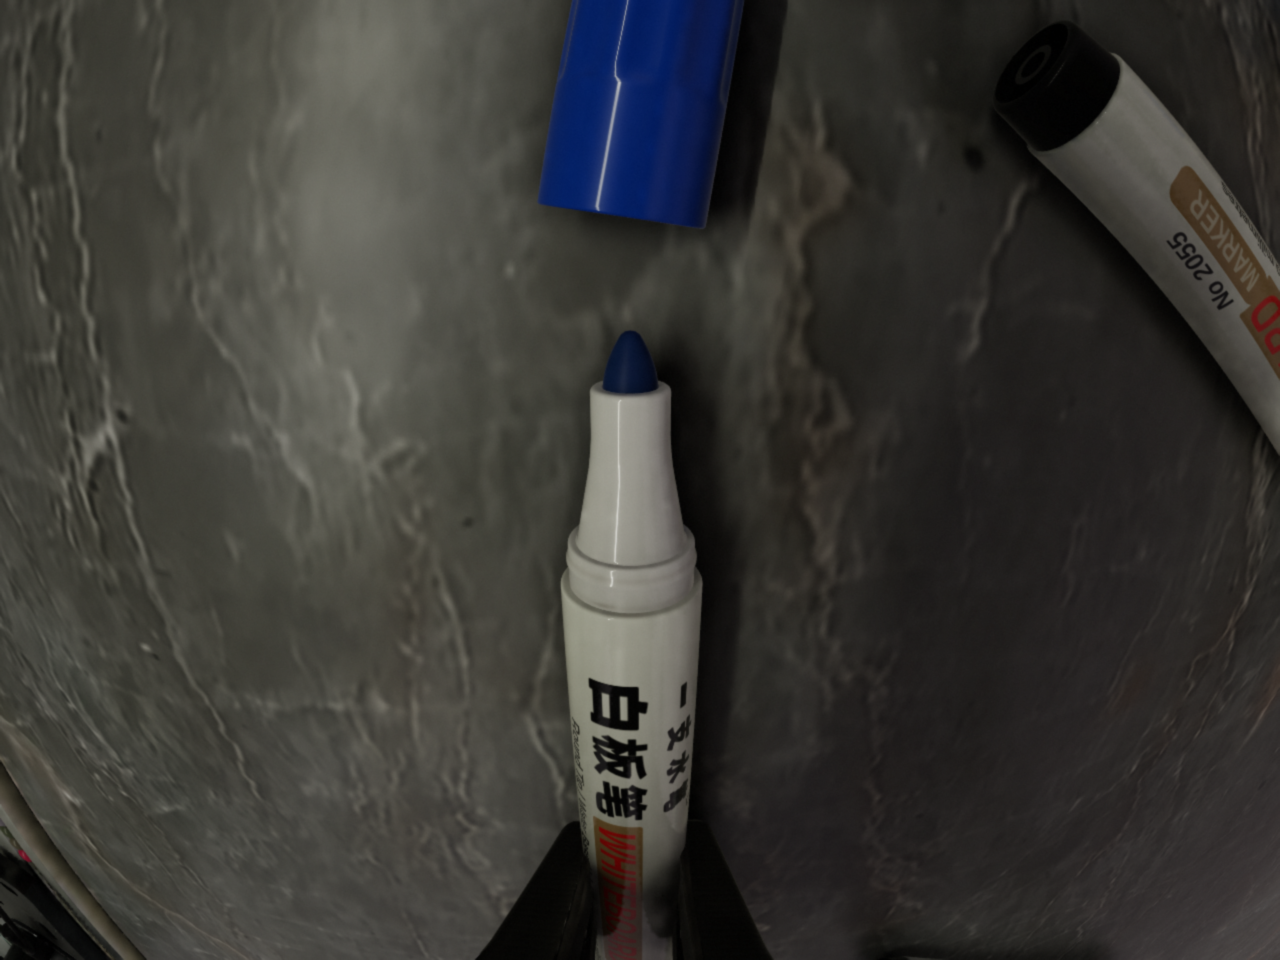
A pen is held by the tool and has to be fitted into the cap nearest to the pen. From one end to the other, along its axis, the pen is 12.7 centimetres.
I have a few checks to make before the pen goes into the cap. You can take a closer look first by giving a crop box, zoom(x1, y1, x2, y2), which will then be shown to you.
zoom(360, 60, 890, 590)
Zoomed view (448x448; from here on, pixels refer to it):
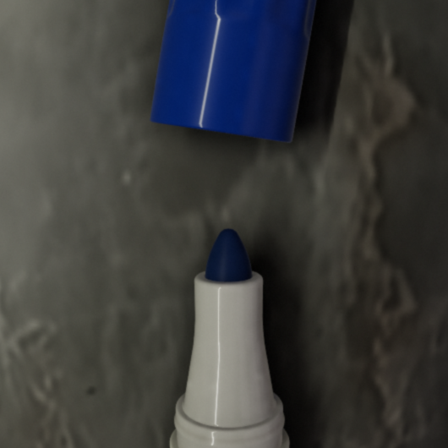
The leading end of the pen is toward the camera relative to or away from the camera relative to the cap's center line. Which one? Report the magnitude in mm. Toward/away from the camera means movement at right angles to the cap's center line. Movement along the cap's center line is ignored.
Unclear from this view: somewhere between 7 mm toward and 10 mm away. A closer look or another angle would help.
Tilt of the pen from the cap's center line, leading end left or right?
Left
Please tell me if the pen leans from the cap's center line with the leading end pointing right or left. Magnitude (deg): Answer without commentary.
Left, 9°
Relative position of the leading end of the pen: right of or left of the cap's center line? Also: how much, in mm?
Right, 2 mm
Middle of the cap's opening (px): [220, 131]
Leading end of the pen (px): [228, 228]
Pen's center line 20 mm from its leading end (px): [229, 409]
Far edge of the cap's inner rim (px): [222, 130]
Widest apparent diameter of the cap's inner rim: 124 px
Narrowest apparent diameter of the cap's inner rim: 3 px
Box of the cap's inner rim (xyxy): [159, 122, 282, 141]
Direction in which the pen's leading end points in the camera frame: [0.00, -0.92, -0.39]
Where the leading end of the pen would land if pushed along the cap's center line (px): [243, 134]
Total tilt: 9°
